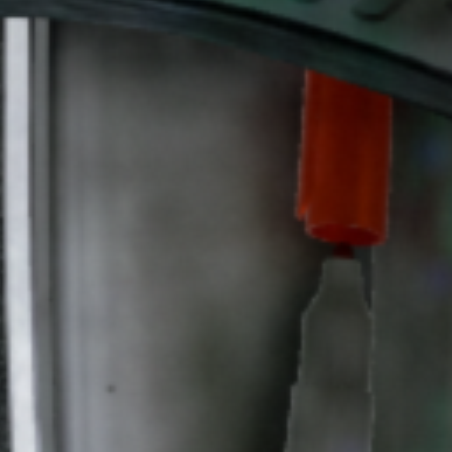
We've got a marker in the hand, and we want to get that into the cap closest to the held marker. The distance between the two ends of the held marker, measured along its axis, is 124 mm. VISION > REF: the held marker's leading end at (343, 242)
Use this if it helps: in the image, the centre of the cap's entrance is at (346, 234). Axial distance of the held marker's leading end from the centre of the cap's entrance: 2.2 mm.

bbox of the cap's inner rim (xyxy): [310, 224, 381, 244]
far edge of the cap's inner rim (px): (345, 243)
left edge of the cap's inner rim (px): (310, 230)
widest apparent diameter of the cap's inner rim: 72 px
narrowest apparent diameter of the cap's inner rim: 18 px
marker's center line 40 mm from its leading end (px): (329, 439)
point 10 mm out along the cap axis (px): (342, 281)
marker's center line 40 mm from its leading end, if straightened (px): (324, 438)

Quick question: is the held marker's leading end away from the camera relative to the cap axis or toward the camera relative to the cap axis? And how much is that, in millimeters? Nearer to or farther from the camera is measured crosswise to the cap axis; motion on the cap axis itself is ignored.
Can't tell exactly from this view: somewhere between 9 mm toward and 3 mm away. I'd look again from closer, or from another side.

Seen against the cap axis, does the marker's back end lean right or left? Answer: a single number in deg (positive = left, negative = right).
-1

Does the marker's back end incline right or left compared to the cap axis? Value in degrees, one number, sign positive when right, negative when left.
1

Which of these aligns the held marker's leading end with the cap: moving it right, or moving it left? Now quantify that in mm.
0 mm
